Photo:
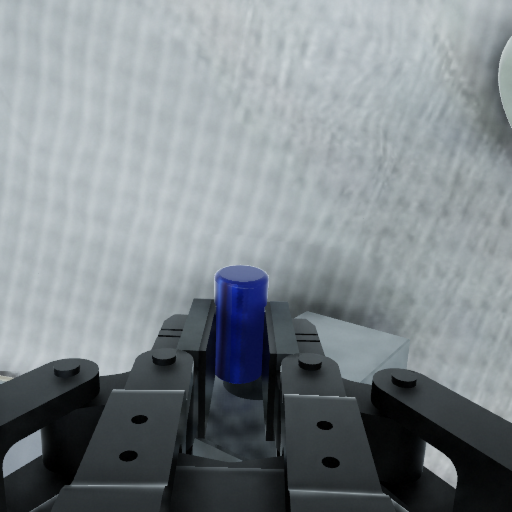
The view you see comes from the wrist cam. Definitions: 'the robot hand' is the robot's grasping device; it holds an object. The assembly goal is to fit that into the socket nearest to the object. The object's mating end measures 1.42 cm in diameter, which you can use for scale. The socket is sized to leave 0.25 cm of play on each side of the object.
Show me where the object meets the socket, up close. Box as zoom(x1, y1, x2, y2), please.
zoom(160, 270, 350, 460)
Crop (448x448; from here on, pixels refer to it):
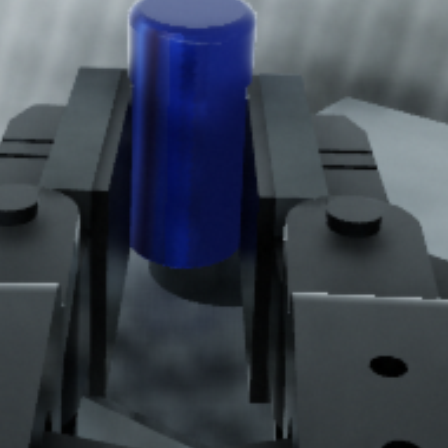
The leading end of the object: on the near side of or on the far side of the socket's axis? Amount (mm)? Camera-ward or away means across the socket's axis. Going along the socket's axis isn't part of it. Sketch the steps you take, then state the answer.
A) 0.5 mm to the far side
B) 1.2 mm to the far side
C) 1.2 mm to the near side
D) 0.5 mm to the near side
Leading end at (184, 236), socket at (226, 266)
Gap along the axis ≈ 4.5 mm
Pushed straight in, it lands at (183, 269)
Its miss has a component of 4.8 px to the near side
Scale that way ≈ 3.95 px/mm
Offset = 4.8 / 3.95 = 1.2 mm
Answer: C
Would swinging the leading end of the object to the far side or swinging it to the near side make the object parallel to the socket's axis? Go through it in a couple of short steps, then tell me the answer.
If it were straight, the object would be seen about 63° from end-on
It's seen about 58° from end-on
Its back end leans 63 - 58 = 5° to the near side, so its leading end points to the far side
Answer: Near side
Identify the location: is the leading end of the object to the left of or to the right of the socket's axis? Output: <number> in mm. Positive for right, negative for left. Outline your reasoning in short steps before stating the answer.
Leading end at (184, 236), socket at (226, 266)
Gap along the axis ≈ 4.5 mm
Pushed straight in, it lands at (183, 269)
Its miss has a component of 43.2 px left
Scale that way ≈ 8.08 px/mm
Offset = 43.2 / 8.08 = 5.3 mm
Answer: -5.3
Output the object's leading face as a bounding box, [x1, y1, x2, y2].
[126, 207, 241, 269]
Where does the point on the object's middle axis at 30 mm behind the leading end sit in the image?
(193, 9)
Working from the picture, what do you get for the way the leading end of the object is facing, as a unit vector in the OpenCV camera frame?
[-0.04, 0.94, 0.34]
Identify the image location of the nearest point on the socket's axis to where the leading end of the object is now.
(228, 234)
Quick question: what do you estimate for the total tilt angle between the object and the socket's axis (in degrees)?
4°
